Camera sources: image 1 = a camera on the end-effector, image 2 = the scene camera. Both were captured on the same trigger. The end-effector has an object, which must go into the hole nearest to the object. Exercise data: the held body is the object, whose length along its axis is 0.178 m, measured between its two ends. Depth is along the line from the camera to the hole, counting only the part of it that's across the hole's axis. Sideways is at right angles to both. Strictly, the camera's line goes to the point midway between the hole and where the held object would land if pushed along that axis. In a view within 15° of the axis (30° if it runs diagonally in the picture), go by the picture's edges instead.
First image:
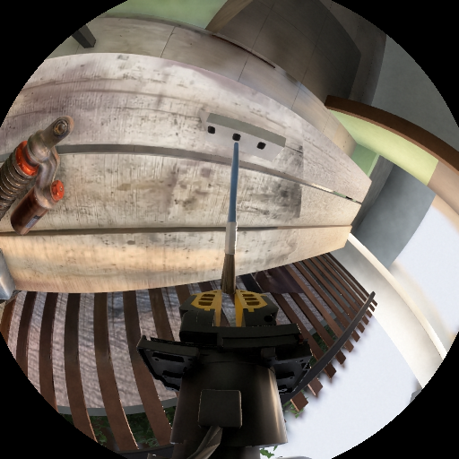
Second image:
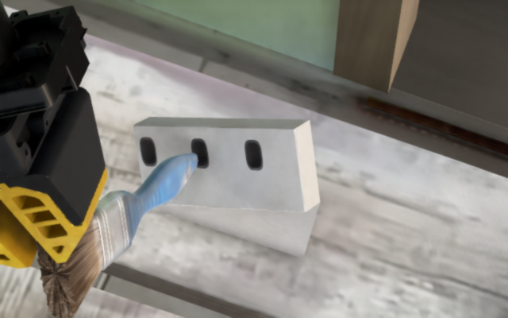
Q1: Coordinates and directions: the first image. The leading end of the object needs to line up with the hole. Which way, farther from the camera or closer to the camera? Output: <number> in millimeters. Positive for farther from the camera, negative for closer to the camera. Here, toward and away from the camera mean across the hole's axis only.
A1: 0.5

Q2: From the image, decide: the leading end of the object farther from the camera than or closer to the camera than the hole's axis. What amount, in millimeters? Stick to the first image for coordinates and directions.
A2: closer, 0.5 mm

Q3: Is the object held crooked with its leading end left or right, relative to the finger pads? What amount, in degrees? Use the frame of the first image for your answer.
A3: right, 2 degrees

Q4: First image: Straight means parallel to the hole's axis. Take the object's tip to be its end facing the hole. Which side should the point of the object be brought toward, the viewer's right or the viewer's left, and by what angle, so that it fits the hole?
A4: The viewer's right, 12°
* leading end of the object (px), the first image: [236, 142]
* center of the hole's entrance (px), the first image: [236, 137]
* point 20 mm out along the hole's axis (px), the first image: [232, 149]
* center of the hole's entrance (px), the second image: [199, 153]
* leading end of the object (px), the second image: [194, 157]
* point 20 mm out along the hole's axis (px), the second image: [180, 165]
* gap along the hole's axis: 8.3 mm
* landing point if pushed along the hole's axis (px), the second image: [202, 152]
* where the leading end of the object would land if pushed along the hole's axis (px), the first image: [238, 137]
